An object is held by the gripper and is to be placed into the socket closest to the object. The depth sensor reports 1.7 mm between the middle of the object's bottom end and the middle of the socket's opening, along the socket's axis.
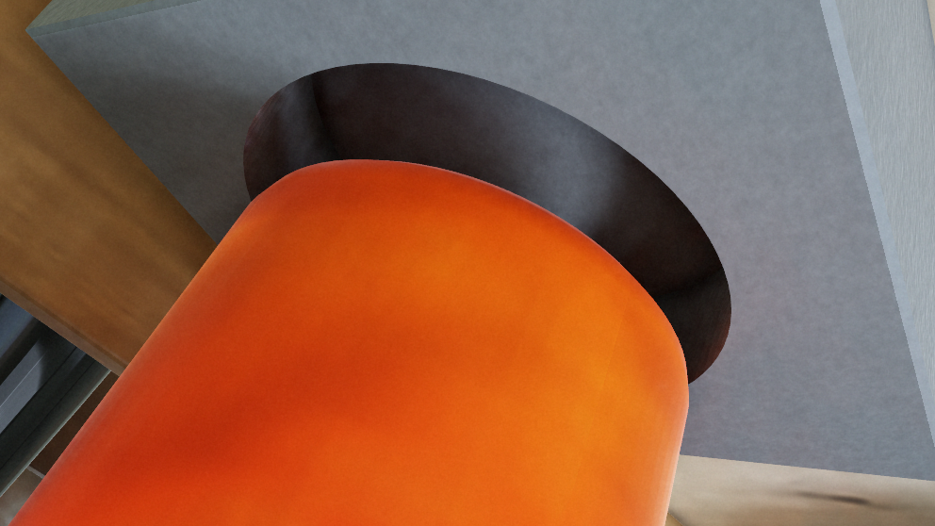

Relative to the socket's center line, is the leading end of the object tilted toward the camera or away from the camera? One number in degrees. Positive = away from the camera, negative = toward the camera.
-0.9
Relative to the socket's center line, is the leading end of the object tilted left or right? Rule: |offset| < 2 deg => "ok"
ok
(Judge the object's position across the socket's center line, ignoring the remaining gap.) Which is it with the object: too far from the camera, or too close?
Too far from the camera, 7.4 mm.
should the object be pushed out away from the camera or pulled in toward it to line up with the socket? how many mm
pulled in toward the camera, 7.4 mm
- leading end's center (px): (469,303)
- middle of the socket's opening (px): (475,263)
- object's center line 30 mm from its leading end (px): (382,495)
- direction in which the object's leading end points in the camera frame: [0.36, -0.77, 0.53]
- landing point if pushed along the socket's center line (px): (474,293)
